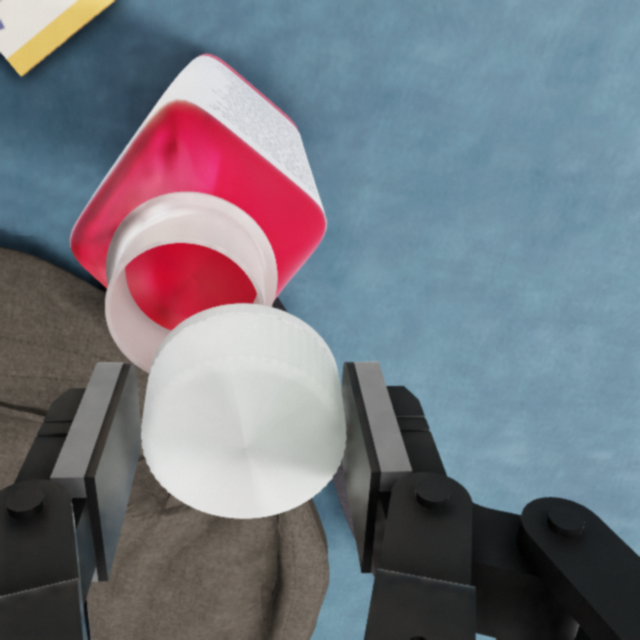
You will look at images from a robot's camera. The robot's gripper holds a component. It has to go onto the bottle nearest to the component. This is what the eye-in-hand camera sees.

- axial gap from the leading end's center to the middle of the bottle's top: 8 mm
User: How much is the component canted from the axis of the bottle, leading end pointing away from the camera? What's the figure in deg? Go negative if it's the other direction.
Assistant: -4
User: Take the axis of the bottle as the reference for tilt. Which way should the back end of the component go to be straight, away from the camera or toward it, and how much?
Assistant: Toward the camera, 4 degrees.
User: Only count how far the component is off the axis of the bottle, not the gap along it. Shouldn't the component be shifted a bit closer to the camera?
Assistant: Yes
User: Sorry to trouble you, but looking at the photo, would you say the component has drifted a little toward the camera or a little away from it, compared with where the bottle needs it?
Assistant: away
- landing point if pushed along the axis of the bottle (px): [246, 368]
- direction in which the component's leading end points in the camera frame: [-0.08, -0.50, 0.86]
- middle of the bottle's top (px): [186, 314]
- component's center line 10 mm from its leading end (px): [245, 414]
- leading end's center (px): [245, 386]
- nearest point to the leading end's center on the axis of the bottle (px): [182, 330]
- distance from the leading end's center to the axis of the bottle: 19 mm
